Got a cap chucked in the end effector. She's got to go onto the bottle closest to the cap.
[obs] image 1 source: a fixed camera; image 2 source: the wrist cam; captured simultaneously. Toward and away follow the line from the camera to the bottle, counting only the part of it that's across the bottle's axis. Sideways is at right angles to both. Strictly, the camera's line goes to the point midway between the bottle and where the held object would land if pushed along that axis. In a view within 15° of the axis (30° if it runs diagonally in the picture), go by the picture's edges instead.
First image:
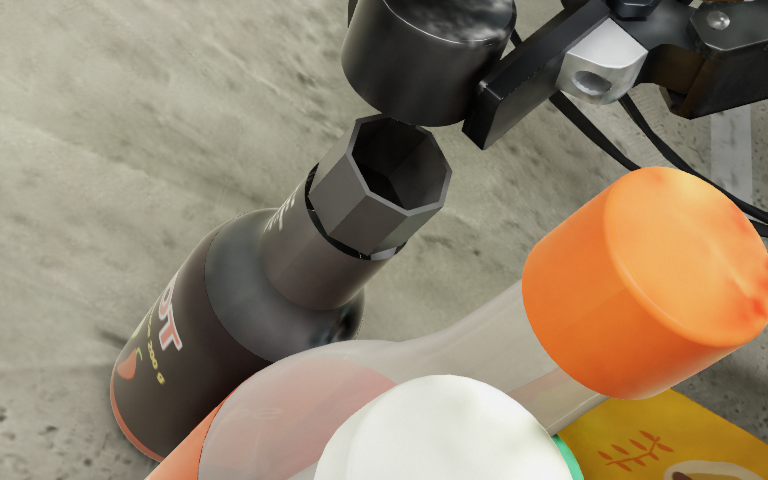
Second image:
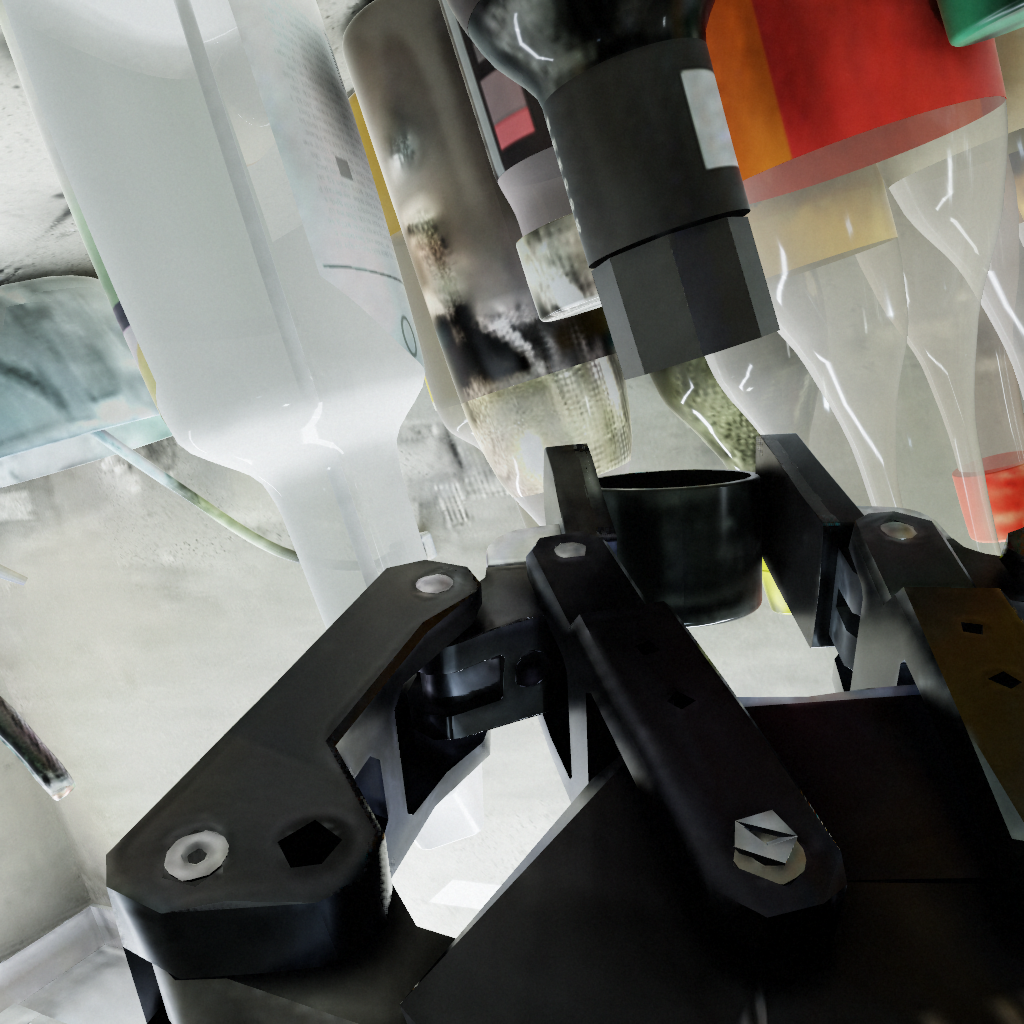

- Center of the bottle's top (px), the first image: (400, 162)
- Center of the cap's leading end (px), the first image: (411, 73)
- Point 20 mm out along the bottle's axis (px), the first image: (443, 117)
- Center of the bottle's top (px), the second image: (700, 355)
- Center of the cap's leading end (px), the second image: (666, 477)
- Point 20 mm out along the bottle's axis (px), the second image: (731, 460)
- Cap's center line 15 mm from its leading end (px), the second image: (670, 558)
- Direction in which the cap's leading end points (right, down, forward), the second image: [-0.07, -0.99, -0.13]
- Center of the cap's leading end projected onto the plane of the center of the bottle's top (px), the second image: (635, 377)
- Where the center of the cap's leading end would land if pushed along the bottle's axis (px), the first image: (371, 118)
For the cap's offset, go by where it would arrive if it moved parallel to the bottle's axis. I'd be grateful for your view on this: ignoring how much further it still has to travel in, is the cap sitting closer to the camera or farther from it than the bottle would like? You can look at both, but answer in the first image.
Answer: farther
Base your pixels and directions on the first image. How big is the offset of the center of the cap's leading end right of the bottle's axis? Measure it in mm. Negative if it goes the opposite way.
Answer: -12
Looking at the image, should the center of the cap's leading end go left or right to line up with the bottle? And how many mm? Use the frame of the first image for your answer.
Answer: Right, 12 mm
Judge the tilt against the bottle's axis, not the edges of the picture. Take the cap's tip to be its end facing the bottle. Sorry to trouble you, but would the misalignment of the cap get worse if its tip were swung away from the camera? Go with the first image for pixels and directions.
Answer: No
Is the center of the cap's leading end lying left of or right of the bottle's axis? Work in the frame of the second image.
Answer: Left
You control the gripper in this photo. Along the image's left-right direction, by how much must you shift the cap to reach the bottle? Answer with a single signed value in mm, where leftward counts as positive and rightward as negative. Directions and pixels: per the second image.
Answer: -12 mm
